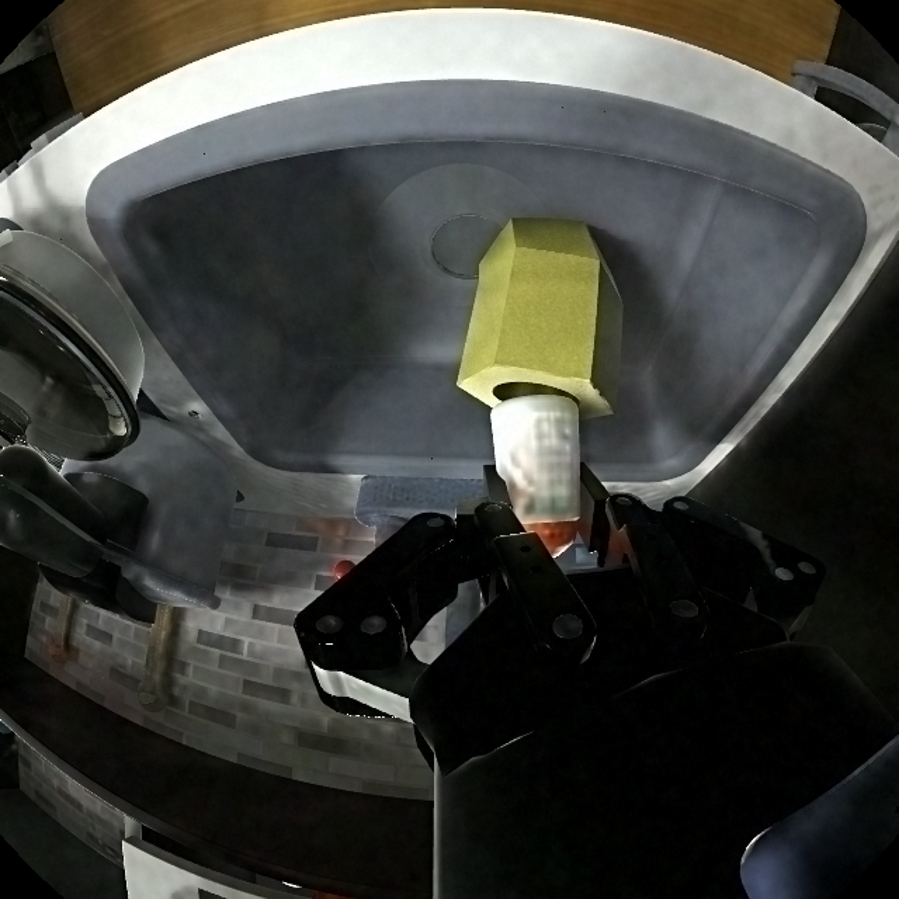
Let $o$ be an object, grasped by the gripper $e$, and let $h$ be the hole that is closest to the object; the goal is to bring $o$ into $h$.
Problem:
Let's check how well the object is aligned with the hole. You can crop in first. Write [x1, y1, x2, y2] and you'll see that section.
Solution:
[440, 350, 660, 570]
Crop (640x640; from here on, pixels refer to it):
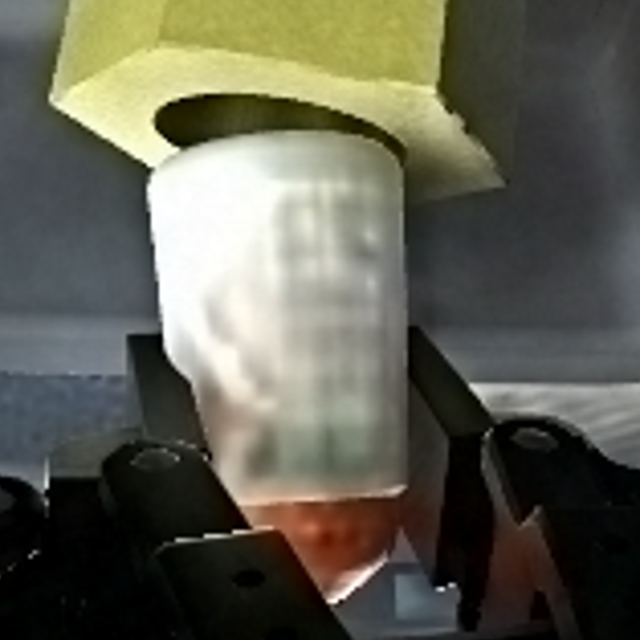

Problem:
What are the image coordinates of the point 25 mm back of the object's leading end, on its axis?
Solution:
(286, 342)

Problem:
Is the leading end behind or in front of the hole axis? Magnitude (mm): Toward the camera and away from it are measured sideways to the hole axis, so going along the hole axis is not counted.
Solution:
2 mm in front

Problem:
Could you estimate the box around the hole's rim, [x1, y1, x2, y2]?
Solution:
[153, 93, 408, 185]

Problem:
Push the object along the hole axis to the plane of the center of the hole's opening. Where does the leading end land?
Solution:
(277, 137)

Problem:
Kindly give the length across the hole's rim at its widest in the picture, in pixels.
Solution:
259

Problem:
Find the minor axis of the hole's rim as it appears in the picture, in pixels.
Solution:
82

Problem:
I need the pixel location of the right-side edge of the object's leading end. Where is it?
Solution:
(395, 156)

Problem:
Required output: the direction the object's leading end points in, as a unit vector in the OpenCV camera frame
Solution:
[-0.03, -0.98, 0.17]

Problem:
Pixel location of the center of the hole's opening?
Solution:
(280, 143)

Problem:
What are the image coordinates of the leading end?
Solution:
(273, 163)

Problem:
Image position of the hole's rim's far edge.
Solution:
(274, 179)

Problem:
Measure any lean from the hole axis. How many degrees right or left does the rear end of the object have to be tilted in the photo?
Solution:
14° left.

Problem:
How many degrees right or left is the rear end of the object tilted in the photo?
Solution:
14° right.
